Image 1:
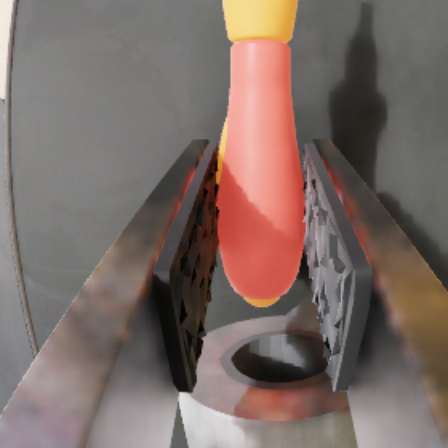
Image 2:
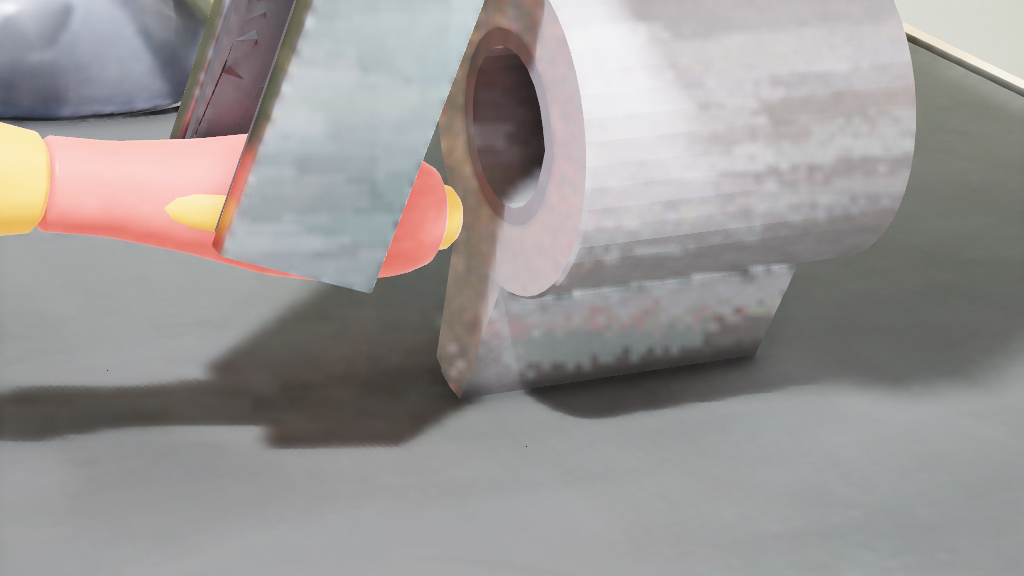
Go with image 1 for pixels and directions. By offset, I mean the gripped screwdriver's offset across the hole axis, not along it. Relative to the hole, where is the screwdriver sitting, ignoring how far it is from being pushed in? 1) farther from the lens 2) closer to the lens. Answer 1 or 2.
1
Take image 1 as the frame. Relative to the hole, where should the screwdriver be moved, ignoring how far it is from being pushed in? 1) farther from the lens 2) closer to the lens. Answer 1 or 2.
2
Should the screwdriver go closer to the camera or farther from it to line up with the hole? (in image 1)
Closer
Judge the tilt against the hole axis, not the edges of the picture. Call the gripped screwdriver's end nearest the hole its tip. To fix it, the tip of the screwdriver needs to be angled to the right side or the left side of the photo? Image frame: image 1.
It needs to be angled to the right side.
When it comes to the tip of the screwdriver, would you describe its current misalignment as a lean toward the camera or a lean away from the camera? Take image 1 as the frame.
Away
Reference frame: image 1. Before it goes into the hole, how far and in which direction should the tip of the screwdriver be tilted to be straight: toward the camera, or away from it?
10° toward the camera
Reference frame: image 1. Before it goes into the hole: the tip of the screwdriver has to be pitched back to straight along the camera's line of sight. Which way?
Toward the lens
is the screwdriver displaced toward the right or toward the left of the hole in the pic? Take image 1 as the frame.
toward the left
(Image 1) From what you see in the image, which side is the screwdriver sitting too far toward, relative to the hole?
The left
